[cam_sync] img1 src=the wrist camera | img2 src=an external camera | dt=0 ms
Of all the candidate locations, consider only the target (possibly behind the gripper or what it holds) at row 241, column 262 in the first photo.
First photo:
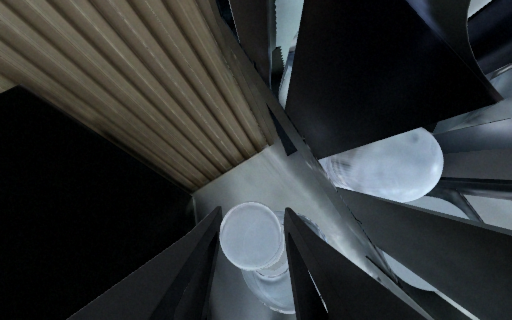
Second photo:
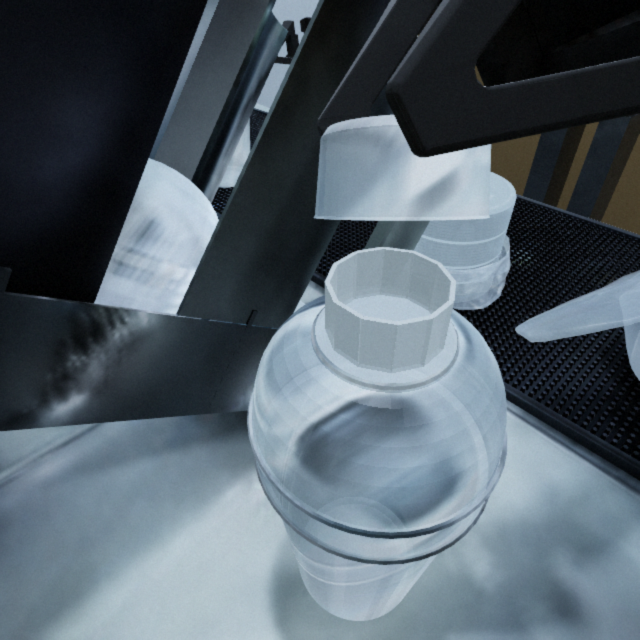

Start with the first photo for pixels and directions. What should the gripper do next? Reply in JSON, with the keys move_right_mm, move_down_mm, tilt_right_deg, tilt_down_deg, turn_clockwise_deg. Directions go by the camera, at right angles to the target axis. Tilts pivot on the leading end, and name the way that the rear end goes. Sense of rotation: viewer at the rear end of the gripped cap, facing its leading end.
{"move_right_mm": 0.4, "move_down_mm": -0.2, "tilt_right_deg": -24, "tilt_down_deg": -9, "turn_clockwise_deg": 0}
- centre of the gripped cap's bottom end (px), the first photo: (252, 235)
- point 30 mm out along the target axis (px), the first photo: (247, 231)
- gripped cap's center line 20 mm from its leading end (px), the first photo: (253, 231)
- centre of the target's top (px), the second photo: (390, 281)
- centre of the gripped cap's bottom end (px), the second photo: (398, 217)
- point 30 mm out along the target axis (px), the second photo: (401, 178)
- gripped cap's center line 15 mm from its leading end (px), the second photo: (400, 153)
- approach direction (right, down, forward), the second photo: [0.01, 0.76, 0.66]
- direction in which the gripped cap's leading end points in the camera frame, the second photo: [0.01, 0.97, 0.25]
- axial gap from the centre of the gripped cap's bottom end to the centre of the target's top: 20 mm
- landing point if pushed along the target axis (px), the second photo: (391, 282)
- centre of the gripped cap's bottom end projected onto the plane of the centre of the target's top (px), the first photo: (262, 241)
